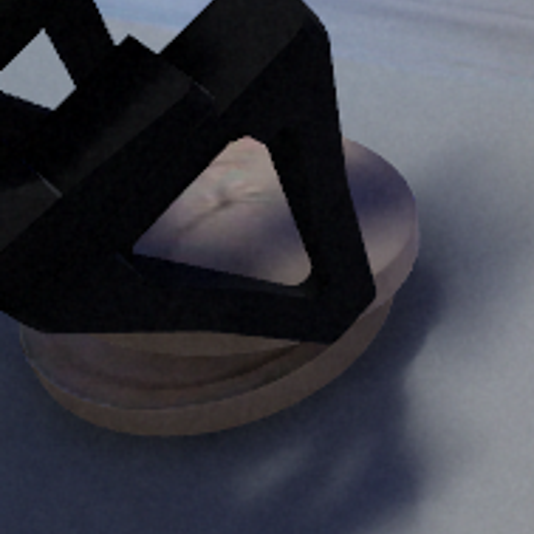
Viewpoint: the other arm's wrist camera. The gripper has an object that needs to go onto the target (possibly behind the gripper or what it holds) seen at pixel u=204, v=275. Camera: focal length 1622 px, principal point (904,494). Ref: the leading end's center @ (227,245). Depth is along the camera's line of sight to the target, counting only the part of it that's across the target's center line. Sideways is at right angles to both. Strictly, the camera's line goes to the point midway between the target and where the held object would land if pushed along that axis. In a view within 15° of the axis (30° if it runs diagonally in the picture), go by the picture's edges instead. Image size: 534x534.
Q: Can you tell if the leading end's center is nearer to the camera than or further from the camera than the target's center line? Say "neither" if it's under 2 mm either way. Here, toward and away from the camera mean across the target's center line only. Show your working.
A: Leading end at (227,245), target at (204,275)
Gap along the axis ≈ 9.9 mm
Pushed straight on, it lands at (243,279)
Its miss has a component of 17.1 px nearer to the camera
Scale that way ≈ 2.98 px/mm
Offset = 17.1 / 2.98 = 5.7 mm
Answer: Nearer
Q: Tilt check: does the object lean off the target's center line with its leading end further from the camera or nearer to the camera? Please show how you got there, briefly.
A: Leading end at (227,245)
10 mm back along its center line: (220,205)
If it were straight, that would be at (210,210)
The difference has a component of 1.8 px further from the camera
At about 3.01 px/mm, that's 1.8 / 3.01 = 0.6 mm
Its top leans asin(0.6 / 10) = 3° that way, so its leading end points nearer to the camera
Answer: Nearer
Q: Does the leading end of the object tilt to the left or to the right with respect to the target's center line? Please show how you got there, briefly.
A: Leading end at (227,245)
10 mm back along its center line: (220,205)
If it were straight, that would be at (210,210)
The difference has a component of 11.2 px to the right
At about 5.03 px/mm, that's 11.2 / 5.03 = 2.2 mm
Its top leans asin(2.2 / 10) = 13° that way, so its leading end points to the left
Answer: Left
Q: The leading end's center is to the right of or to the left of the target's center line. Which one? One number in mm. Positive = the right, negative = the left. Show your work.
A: Leading end at (227,245), target at (204,275)
Gap along the axis ≈ 9.9 mm
Pushed straight on, it lands at (243,279)
Its miss has a component of 33.0 px to the right
Scale that way ≈ 4.82 px/mm
Offset = 33.0 / 4.82 = 6.8 mm
Answer: +6.8
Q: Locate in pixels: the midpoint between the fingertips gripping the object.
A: (238,232)
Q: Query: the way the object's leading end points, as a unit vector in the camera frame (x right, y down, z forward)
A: [-0.13, 0.74, 0.66]
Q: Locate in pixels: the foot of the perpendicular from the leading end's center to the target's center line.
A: (188,242)
